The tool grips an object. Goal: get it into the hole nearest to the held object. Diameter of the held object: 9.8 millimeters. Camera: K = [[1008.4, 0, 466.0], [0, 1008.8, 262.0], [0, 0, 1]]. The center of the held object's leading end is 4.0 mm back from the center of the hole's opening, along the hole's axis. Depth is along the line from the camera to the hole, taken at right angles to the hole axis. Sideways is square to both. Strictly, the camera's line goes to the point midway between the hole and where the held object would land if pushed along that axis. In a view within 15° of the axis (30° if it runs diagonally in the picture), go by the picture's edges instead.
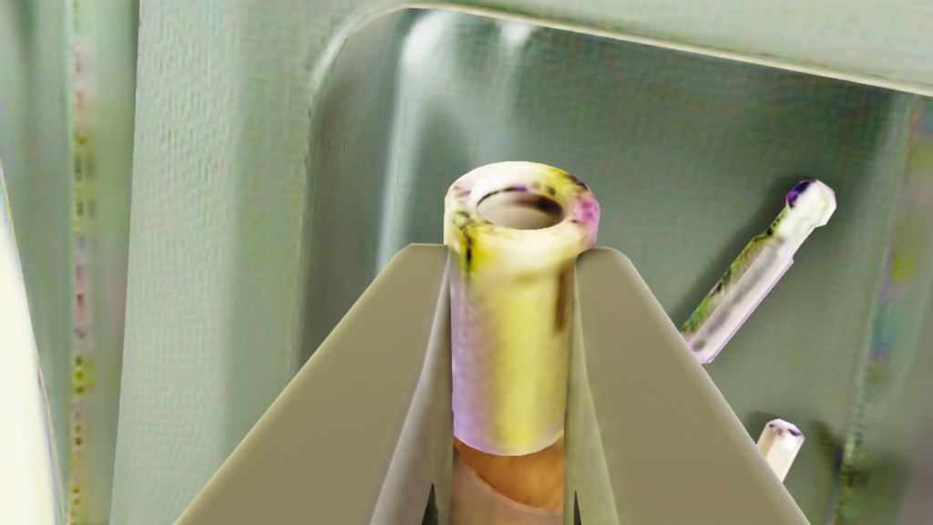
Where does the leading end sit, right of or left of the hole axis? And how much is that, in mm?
2.3 mm left
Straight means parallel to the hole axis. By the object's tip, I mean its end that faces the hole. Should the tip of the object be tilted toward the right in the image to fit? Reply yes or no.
no
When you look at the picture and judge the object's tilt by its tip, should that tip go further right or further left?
The tip should go further left.
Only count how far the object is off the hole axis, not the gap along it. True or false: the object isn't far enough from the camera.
True
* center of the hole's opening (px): (520, 440)
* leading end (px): (505, 409)
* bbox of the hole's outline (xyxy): [448, 378, 589, 508]
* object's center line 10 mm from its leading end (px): (514, 306)
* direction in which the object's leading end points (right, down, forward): [-0.03, 0.79, 0.61]
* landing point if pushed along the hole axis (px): (481, 441)
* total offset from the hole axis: 3.7 mm
